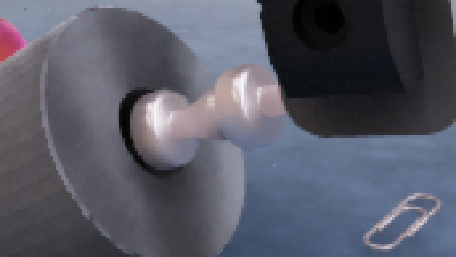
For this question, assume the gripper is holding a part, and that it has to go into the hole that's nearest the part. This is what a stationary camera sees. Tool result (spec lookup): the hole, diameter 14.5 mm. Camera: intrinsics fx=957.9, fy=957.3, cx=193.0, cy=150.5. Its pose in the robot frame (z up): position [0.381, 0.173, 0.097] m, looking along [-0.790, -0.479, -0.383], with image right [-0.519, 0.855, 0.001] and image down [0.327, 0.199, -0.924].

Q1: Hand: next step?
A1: Tilt the part's rear end 9 deg up in the image and 3 deg away from the camera, pivoting on its leading end. Move the part 2.7 mm away from the camera. Then slide it straight in.
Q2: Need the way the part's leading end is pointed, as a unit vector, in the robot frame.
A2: [-0.06, -0.91, -0.41]
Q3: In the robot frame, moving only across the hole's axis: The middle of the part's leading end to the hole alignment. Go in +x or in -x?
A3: -x
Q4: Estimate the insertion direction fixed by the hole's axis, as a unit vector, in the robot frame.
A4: [0.00, -0.84, -0.54]
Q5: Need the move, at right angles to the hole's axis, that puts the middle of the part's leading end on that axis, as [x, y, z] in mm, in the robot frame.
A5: [-2.7, 0.1, -0.1]
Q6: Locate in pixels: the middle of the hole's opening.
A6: (154, 132)
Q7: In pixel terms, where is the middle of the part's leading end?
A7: (154, 132)
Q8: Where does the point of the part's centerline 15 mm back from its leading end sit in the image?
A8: (233, 111)
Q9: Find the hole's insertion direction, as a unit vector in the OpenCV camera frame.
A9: [-0.72, 0.33, 0.61]
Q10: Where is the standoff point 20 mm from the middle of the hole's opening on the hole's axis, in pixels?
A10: (254, 83)
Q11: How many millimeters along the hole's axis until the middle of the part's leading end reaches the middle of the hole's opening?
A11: 2.3 mm
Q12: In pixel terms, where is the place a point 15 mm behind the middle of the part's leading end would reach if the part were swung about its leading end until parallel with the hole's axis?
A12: (230, 95)
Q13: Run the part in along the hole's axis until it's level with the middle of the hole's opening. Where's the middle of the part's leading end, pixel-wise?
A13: (143, 137)
